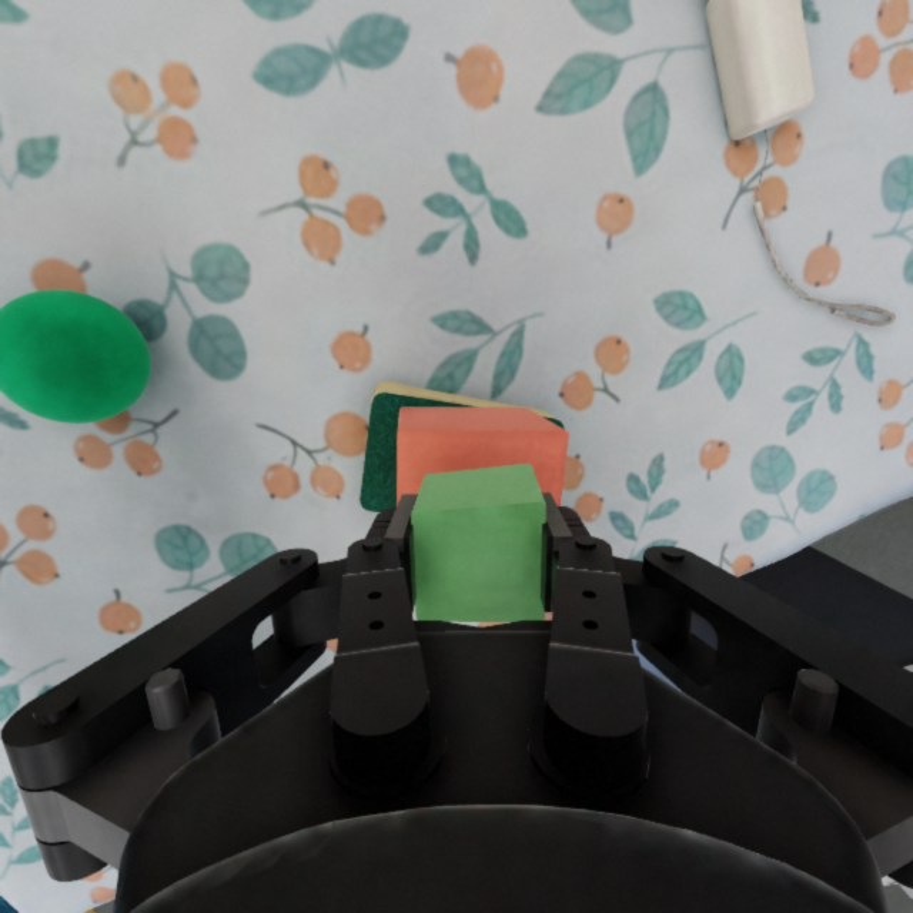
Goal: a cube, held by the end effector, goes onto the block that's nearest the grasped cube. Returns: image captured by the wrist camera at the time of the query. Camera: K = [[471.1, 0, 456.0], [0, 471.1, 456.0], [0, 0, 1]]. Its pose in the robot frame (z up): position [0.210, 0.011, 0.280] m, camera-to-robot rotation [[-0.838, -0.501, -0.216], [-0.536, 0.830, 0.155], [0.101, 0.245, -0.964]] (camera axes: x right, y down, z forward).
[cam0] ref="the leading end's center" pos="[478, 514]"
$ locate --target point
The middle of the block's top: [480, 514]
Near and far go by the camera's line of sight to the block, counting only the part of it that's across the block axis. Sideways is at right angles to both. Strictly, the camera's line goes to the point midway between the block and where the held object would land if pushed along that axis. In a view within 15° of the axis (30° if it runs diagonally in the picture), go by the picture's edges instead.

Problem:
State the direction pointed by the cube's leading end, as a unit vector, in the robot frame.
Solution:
[-0.11, -0.06, -0.99]
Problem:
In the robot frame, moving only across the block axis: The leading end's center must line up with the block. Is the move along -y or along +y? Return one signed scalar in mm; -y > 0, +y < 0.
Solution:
-6
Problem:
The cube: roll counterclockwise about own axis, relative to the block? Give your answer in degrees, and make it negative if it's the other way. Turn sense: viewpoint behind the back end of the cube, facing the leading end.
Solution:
3
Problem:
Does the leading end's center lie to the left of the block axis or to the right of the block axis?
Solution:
left
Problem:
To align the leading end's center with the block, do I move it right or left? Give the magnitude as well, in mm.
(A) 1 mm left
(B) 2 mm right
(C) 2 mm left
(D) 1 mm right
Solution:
D
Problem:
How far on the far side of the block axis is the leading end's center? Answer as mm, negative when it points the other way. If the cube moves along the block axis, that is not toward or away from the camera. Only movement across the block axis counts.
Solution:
-11
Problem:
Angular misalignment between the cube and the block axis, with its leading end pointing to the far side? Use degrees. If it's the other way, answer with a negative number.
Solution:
3
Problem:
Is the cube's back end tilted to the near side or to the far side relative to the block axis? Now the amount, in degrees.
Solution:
near side, 3°
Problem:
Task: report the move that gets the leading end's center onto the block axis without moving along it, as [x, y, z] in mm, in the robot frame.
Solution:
[-9.3, 5.6, 0.0]
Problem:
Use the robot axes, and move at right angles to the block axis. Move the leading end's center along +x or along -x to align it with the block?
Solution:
-x
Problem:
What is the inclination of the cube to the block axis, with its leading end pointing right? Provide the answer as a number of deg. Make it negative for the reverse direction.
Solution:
6
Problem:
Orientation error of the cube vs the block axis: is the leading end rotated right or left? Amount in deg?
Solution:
right, 6°
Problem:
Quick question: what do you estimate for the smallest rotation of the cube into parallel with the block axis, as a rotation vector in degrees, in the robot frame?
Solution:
[3, -6, 0]
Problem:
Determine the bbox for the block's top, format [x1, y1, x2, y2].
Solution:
[395, 428, 570, 594]
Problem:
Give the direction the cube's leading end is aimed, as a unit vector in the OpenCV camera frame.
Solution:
[0.02, -0.23, 0.97]
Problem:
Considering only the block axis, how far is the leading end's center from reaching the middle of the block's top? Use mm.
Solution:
25 mm
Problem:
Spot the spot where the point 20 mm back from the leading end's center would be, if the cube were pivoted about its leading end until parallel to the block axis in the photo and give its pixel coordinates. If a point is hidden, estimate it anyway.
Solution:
[487, 537]
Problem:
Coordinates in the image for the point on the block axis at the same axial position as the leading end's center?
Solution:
[490, 539]
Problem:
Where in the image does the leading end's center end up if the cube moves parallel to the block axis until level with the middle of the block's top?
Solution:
[469, 492]
